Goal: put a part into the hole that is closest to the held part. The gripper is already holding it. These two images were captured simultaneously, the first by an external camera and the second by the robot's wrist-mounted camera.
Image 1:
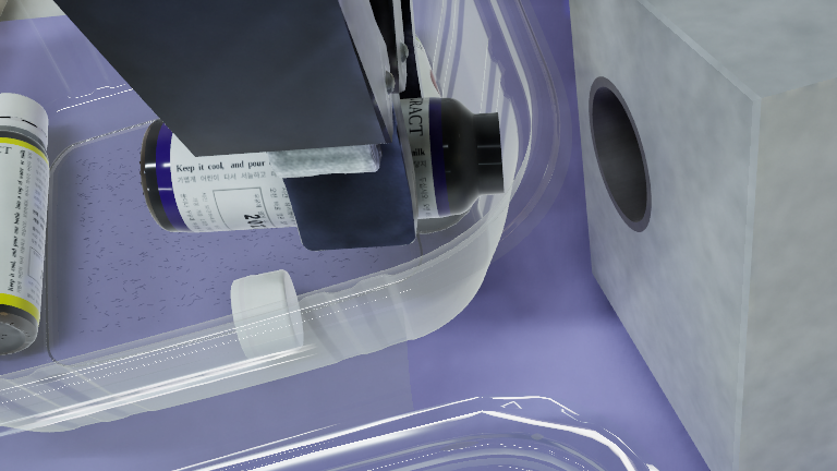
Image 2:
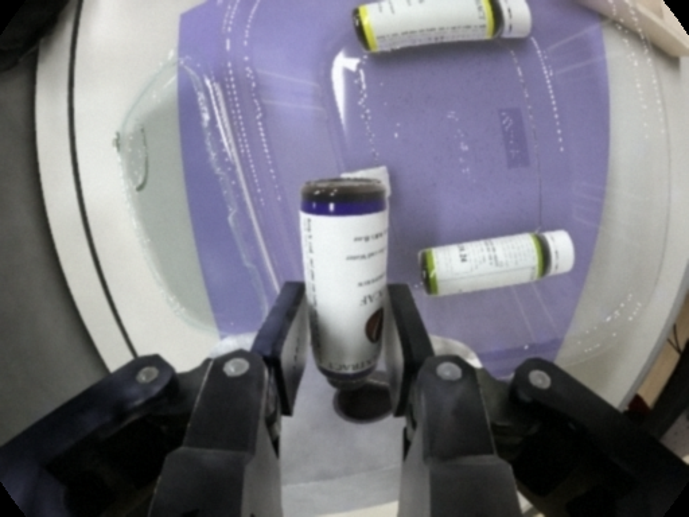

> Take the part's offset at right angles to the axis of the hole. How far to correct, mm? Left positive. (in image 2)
-5.4 mm

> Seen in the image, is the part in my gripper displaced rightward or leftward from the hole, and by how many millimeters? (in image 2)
Leftward, 5.4 mm

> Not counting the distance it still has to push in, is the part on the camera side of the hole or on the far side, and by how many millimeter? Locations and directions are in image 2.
On the camera side, 10.7 mm.

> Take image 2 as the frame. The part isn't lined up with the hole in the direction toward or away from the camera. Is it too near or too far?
Too near

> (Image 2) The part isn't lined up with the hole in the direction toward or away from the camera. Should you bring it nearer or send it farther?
Farther

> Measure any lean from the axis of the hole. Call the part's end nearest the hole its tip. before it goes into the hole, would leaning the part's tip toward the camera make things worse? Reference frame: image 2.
no

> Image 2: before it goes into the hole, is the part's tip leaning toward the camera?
no

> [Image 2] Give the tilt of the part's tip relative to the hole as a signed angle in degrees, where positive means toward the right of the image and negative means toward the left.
-13°
